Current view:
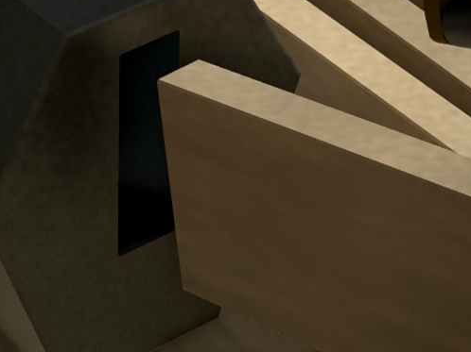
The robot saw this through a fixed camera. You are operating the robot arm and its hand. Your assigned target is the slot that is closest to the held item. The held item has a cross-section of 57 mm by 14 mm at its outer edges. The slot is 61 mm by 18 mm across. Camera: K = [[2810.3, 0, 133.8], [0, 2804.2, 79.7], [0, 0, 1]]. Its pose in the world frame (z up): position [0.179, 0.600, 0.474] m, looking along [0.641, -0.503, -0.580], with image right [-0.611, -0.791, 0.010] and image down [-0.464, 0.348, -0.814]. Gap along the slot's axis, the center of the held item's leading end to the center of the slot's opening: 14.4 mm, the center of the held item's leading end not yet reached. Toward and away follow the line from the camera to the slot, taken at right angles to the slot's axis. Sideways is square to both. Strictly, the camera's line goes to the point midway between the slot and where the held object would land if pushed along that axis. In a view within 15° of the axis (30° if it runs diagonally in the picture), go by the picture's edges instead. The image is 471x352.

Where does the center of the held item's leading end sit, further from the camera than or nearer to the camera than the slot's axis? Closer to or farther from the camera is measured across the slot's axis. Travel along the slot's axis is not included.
further
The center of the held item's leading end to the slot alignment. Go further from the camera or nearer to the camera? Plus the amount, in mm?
nearer, 1.7 mm
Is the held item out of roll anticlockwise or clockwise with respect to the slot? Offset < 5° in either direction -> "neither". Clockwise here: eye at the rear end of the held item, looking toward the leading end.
neither
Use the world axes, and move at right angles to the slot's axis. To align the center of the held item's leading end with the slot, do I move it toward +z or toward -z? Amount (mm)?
+z, 1.0 mm
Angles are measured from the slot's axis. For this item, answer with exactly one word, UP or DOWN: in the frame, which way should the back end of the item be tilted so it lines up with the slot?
DOWN
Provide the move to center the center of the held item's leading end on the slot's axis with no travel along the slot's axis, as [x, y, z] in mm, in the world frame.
[0.0, 1.5, 1.0]
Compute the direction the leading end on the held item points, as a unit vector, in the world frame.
[0.97, 0.08, -0.21]
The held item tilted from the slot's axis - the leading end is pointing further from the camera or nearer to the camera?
further
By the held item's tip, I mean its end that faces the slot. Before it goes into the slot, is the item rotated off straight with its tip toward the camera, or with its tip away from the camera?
It's rotated with its tip away from the camera.
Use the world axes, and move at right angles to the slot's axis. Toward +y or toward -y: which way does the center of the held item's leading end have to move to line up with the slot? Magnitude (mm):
+y, 1.5 mm
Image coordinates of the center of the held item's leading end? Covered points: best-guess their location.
[190, 175]
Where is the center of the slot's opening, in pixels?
[148, 145]
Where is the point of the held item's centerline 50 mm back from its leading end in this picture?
[339, 236]
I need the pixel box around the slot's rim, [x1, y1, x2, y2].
[117, 29, 179, 257]
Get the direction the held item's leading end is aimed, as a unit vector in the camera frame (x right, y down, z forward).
[-0.66, -0.25, 0.70]
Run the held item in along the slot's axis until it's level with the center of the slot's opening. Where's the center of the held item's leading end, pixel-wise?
[152, 146]
